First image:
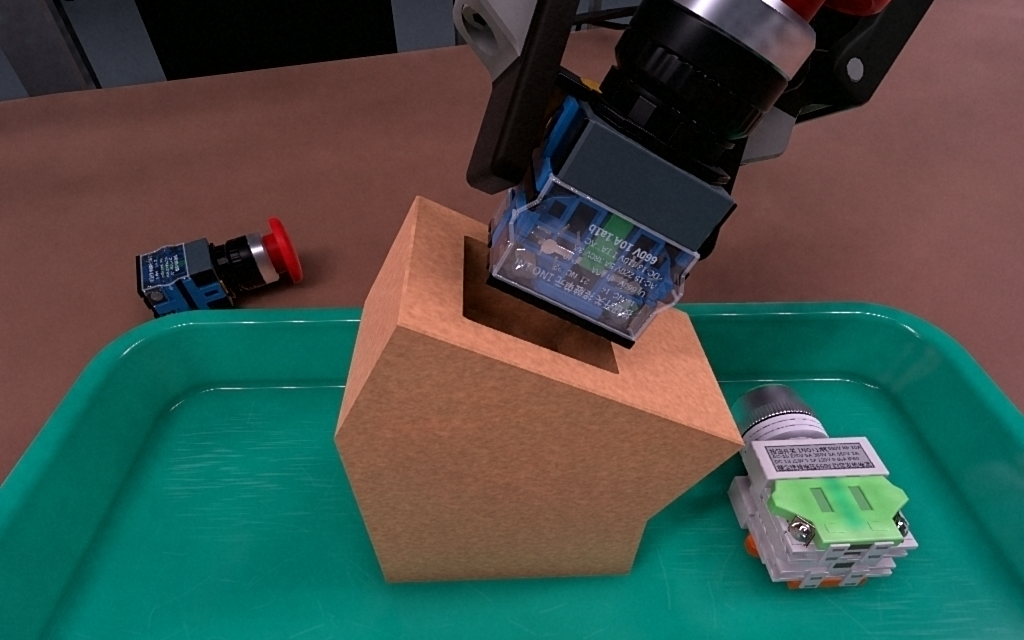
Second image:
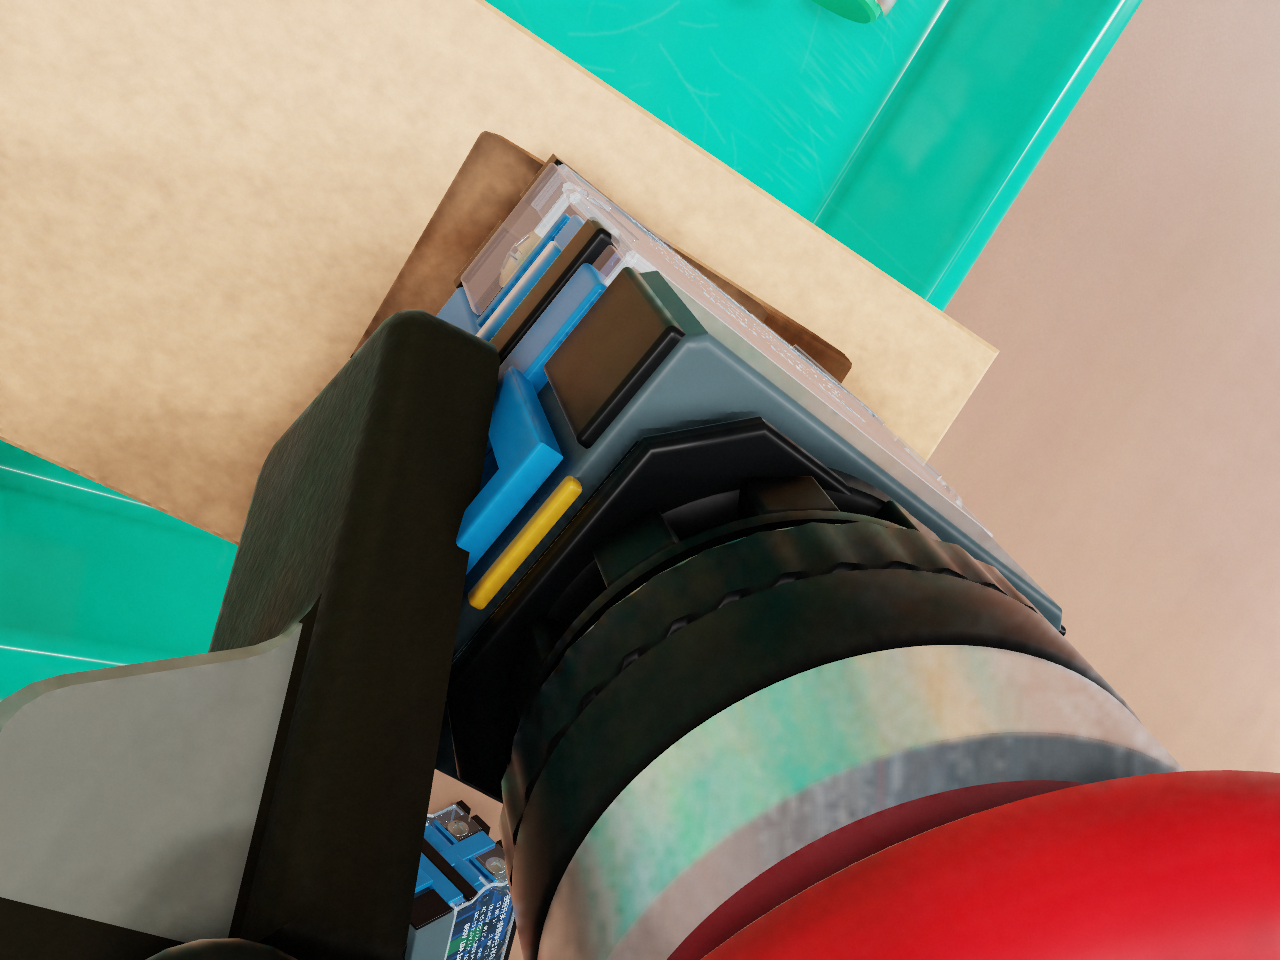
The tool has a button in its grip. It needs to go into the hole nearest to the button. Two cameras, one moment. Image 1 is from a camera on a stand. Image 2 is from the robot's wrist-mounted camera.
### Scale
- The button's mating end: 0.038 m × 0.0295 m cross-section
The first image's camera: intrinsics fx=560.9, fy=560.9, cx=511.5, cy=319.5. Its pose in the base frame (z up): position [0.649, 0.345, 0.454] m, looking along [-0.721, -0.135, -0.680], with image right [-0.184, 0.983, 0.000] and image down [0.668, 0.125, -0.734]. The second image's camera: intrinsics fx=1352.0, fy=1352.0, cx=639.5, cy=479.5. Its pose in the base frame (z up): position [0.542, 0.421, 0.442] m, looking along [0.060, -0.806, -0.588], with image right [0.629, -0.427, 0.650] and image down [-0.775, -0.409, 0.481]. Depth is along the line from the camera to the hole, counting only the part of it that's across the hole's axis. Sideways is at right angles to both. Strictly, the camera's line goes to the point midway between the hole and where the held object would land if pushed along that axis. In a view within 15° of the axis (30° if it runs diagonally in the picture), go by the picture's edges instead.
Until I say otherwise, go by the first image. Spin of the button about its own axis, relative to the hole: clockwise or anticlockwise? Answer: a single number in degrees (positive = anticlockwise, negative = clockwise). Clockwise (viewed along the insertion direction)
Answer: -6.1

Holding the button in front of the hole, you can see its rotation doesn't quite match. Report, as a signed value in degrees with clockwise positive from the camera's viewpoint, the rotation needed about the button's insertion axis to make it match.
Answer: -6.1 degrees

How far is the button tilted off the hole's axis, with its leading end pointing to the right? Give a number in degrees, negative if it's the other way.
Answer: 2.9

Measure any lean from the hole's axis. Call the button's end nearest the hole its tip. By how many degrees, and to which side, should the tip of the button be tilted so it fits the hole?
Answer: 2.9° to the left

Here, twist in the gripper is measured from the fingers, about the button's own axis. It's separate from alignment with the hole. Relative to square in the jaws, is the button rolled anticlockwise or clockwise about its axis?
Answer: clockwise

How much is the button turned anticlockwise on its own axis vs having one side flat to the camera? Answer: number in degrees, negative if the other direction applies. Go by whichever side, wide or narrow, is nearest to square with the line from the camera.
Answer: 19.5

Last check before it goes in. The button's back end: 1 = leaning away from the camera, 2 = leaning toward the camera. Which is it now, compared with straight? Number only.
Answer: 1

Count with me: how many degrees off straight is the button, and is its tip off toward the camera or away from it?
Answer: 5.7 degrees, toward the camera.
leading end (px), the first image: (554, 284)
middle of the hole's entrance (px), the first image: (539, 302)
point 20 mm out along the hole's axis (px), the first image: (587, 237)
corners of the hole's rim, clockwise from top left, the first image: (464, 234), (597, 291), (620, 375), (462, 317)
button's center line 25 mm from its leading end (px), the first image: (617, 189)
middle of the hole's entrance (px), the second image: (589, 405)
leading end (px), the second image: (605, 424)
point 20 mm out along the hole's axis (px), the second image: (659, 484)
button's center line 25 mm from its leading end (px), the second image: (683, 575)
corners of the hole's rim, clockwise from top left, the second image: (485, 124), (856, 360), (675, 640), (293, 455)
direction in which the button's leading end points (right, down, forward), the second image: [-0.22, -0.43, 0.88]
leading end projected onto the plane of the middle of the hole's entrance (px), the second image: (586, 403)
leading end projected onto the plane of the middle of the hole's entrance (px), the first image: (540, 303)
